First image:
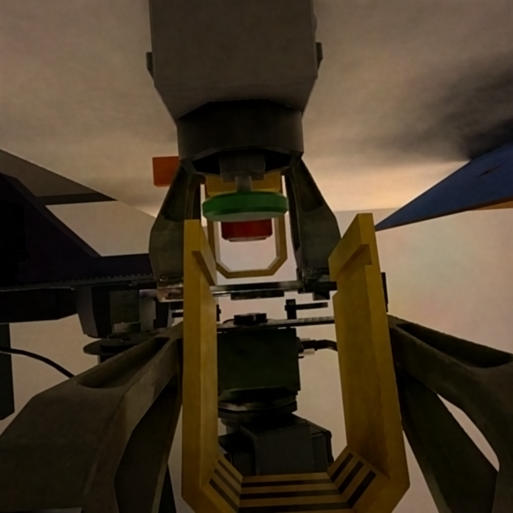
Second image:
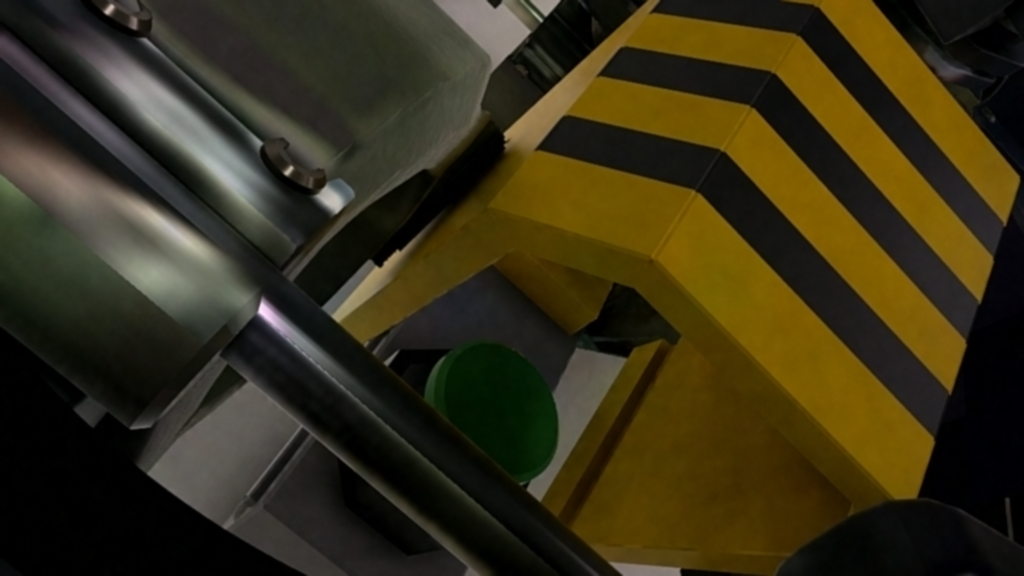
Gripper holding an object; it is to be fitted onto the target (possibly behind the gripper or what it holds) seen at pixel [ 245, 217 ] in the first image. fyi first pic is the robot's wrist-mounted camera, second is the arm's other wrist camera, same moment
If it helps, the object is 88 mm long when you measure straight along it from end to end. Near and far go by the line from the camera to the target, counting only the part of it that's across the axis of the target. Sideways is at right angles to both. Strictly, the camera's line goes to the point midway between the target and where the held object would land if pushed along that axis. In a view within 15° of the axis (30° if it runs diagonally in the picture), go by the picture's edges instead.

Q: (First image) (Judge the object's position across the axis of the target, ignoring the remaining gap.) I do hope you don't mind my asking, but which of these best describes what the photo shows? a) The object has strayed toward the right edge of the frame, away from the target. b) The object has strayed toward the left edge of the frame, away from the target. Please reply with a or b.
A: a
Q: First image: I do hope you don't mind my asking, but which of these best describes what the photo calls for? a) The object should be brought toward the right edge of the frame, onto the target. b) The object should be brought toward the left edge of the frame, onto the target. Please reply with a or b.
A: b
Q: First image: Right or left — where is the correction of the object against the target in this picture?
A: Left
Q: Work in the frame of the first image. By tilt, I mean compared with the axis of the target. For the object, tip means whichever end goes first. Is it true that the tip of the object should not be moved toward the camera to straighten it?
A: No
